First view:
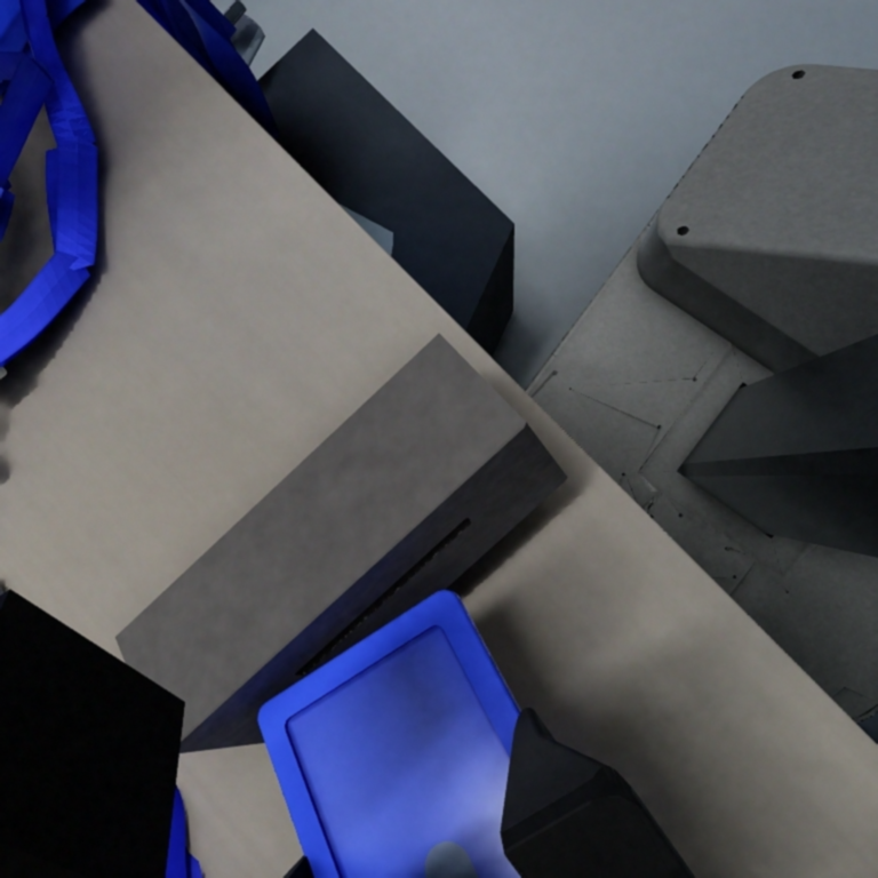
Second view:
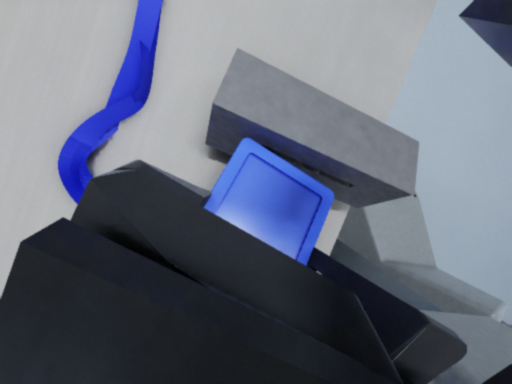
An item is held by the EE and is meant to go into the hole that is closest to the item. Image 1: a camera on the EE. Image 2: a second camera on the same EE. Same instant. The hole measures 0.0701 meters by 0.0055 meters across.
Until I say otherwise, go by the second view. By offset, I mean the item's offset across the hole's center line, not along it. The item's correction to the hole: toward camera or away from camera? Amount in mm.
Away from camera, 10.6 mm.

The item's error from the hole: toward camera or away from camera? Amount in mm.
Toward camera, 10.6 mm.

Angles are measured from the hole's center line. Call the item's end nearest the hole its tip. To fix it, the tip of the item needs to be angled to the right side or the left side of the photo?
It needs to be angled to the left side.

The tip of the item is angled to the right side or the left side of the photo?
It is angled to the right side.

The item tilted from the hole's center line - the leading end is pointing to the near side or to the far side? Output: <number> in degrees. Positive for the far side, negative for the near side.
1

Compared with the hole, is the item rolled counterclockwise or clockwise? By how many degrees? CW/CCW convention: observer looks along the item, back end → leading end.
1° clockwise
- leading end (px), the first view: (352, 648)
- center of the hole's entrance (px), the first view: (383, 598)
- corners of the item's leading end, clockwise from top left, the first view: (255, 707), (445, 585), (450, 587), (264, 707)
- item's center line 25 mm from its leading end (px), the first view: (389, 732)
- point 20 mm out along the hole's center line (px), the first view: (420, 653)
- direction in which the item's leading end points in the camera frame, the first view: [-0.46, -0.77, 0.45]
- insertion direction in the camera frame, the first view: [-0.56, -0.66, 0.50]
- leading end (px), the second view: (291, 165)
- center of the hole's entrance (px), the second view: (308, 167)
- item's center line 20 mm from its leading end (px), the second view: (277, 192)
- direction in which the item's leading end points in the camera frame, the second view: [0.44, -0.84, 0.30]
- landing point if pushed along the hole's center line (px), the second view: (293, 155)
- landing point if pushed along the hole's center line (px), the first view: (339, 627)
